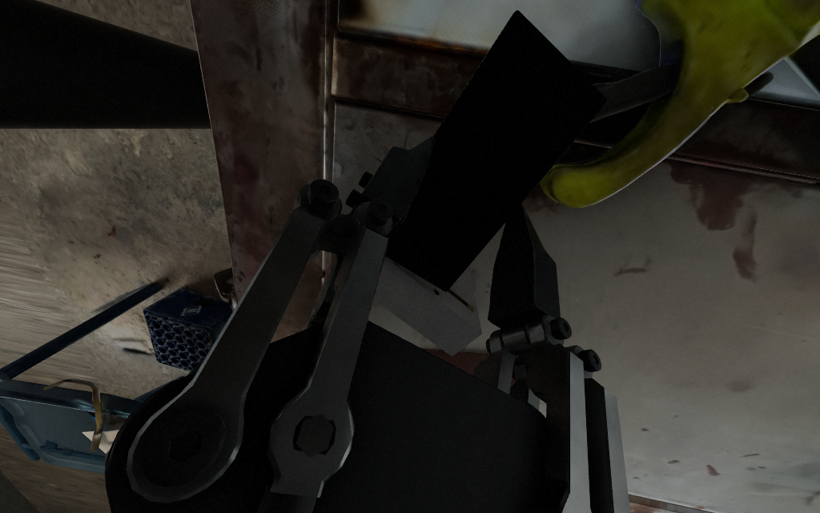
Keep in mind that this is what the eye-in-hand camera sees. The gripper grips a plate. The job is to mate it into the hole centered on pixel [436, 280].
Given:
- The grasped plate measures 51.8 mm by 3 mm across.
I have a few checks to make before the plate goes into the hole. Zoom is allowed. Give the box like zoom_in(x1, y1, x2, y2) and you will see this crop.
zoom_in(150, 0, 660, 510)
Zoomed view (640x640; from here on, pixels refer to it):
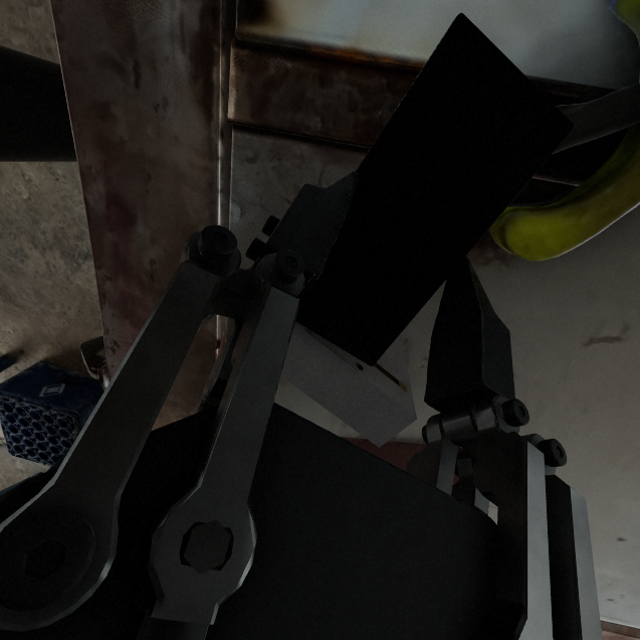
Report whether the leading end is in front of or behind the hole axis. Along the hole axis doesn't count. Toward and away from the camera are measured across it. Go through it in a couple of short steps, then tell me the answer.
Leading end at (322, 336), hole at (360, 352)
Gap along the axis ≈ 5.3 mm
Pushed straight in, it lands at (314, 344)
Its miss has a component of 26.6 px toward the viewer
Scale that way ≈ 0.92 px/mm
Offset = 26.6 / 0.92 = 28.9 mm
So: in front
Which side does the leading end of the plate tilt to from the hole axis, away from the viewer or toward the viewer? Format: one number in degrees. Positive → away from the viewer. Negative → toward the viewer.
-3
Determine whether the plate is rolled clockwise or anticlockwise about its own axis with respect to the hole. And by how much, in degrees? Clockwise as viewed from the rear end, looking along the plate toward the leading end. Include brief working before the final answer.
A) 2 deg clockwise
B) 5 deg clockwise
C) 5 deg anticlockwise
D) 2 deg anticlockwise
Across its leading end, its midline runs from (269, 304) to (371, 366)
Matched to the hole, that would run from (270, 302) to (372, 368)
So it's rolled about 5° anticlockwise
So: C
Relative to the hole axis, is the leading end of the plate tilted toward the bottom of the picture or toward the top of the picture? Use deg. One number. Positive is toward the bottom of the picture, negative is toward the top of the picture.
7
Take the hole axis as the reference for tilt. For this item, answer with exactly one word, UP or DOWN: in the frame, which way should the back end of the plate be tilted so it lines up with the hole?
DOWN
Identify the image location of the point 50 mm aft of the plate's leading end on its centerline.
(397, 235)
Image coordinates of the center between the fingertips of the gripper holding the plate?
(408, 220)
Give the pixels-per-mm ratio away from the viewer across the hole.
0.8
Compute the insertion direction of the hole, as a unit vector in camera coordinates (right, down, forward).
[-0.63, 0.67, 0.40]
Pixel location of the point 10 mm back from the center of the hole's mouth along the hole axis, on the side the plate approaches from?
(373, 339)
